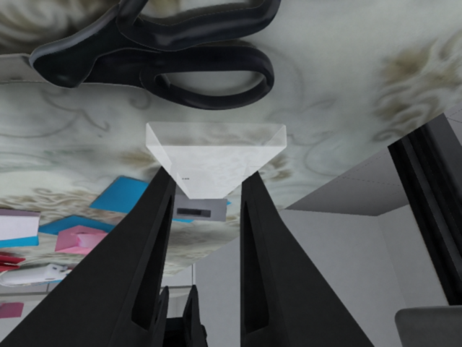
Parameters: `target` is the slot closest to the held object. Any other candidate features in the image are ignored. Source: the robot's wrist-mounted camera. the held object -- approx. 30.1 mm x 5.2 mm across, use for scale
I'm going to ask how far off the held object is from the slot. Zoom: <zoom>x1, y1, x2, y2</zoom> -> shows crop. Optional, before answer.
<zoom>120, 110, 290, 280</zoom>
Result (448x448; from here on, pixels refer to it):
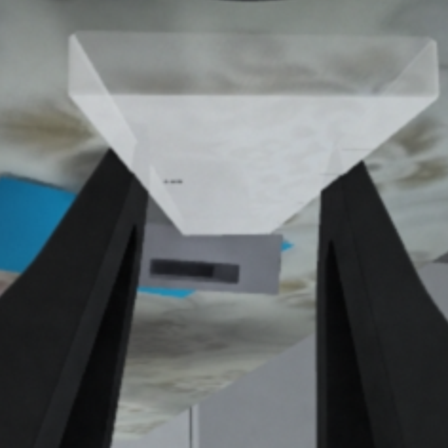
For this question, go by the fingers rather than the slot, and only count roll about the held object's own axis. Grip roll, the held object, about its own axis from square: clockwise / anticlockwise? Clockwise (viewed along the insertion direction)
Anticlockwise
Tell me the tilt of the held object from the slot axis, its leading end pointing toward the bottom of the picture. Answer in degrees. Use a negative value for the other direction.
+2
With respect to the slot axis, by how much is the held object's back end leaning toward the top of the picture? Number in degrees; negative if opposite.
+2
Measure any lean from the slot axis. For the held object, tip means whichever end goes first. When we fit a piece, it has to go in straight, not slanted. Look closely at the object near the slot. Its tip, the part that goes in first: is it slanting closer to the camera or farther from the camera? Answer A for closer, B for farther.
B
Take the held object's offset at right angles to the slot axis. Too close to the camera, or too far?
Too far.
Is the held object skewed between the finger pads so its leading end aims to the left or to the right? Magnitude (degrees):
0°
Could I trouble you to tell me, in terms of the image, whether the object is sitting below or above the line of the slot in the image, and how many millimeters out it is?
Above, 16.1 mm
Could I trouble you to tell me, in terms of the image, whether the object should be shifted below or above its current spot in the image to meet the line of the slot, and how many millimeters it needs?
Below, 16.1 mm
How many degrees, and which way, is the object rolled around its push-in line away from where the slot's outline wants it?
5° counterclockwise.
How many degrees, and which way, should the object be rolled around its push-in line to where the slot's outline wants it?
5° clockwise.
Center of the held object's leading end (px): (226, 227)
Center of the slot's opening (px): (195, 271)
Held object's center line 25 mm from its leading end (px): (227, 221)
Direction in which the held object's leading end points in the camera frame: [-0.10, 0.15, 0.98]
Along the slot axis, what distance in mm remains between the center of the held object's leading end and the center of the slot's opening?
Hard to tell from nearly end-on: about 0 to 26 mm. A look from the side would settle it.
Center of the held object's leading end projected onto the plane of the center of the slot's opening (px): (222, 227)
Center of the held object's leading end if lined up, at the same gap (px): (199, 272)
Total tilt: 16°
